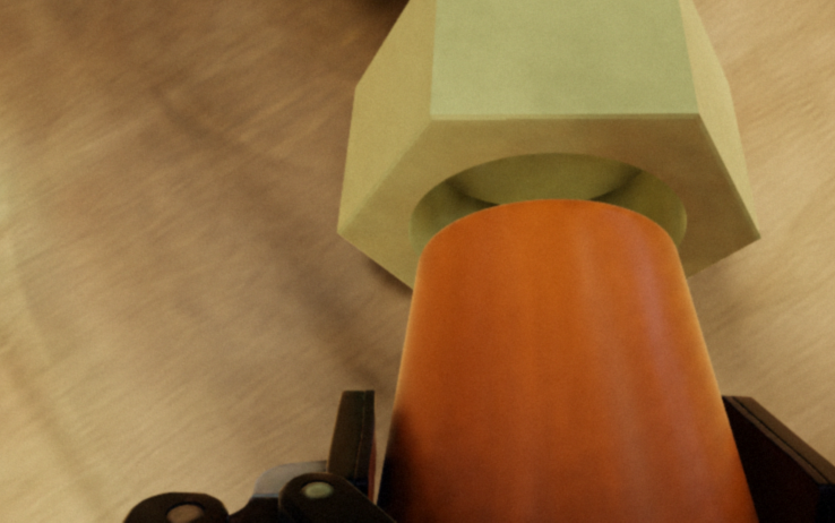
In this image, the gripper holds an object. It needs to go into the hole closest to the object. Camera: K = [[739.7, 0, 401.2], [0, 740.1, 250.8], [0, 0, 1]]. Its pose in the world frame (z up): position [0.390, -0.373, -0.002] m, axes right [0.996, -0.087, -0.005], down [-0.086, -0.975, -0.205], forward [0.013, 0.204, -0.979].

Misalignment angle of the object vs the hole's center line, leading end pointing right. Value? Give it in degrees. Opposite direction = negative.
-1
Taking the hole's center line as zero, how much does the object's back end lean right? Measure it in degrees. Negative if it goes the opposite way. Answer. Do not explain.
1
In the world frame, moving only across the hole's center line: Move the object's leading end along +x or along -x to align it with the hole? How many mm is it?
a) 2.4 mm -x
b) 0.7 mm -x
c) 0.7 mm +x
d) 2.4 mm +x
d
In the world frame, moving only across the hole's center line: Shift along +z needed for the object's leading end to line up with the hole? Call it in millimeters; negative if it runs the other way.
-14.5
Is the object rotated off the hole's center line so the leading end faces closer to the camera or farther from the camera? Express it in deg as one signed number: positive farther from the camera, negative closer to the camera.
-5
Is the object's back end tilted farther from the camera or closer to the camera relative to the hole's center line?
Farther
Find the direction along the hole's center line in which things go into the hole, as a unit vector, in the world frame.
[0.15, 0.94, -0.32]
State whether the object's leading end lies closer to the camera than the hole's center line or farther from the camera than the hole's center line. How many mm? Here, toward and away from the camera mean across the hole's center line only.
Closer, 15.7 mm
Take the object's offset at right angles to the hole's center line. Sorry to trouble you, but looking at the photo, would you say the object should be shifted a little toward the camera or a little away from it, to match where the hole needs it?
away
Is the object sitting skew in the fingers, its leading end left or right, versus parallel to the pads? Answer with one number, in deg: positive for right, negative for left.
2
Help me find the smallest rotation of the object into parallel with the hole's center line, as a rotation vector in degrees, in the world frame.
[-5, 0, -2]
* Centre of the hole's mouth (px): (543, 237)
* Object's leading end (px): (543, 252)
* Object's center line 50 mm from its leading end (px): (555, 479)
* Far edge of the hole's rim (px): (545, 298)
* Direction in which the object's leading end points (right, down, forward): [0.03, -0.90, 0.43]
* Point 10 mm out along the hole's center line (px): (544, 271)
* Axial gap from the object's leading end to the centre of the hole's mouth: 13.7 mm
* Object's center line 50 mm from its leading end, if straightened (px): (551, 474)
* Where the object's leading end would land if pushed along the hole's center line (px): (541, 202)
